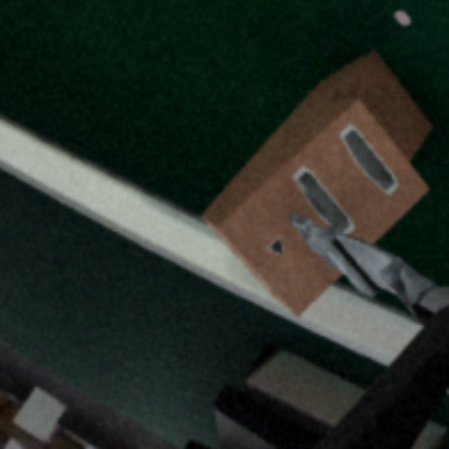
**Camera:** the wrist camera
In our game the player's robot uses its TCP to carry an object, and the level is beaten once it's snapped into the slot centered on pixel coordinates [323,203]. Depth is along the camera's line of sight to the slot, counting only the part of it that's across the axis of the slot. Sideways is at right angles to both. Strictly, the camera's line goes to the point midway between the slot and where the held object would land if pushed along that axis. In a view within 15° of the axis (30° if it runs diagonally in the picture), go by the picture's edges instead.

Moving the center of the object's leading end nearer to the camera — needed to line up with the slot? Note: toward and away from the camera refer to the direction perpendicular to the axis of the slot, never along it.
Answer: no

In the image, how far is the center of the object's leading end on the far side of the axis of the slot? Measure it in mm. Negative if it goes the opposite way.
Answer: -6.0

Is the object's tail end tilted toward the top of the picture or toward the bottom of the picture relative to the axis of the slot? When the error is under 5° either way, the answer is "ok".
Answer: ok

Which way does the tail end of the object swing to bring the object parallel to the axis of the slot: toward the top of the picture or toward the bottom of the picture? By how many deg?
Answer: 1° up

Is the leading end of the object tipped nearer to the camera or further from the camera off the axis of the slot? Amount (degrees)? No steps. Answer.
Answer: 1° nearer

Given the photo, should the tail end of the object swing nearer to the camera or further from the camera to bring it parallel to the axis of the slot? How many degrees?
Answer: 1° nearer

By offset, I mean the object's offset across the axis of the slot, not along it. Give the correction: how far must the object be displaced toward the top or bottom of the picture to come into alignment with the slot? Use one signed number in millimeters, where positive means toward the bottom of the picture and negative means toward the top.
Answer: -12.3 mm

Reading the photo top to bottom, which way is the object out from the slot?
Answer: Toward the bottom

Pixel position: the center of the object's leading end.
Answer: (310, 240)

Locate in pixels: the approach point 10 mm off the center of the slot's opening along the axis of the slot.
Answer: (332, 206)

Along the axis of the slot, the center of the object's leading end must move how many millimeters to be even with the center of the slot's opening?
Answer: 18.9 mm

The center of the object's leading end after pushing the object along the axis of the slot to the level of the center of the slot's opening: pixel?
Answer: (293, 232)

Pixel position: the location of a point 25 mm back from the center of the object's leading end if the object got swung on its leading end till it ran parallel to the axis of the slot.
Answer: (337, 252)
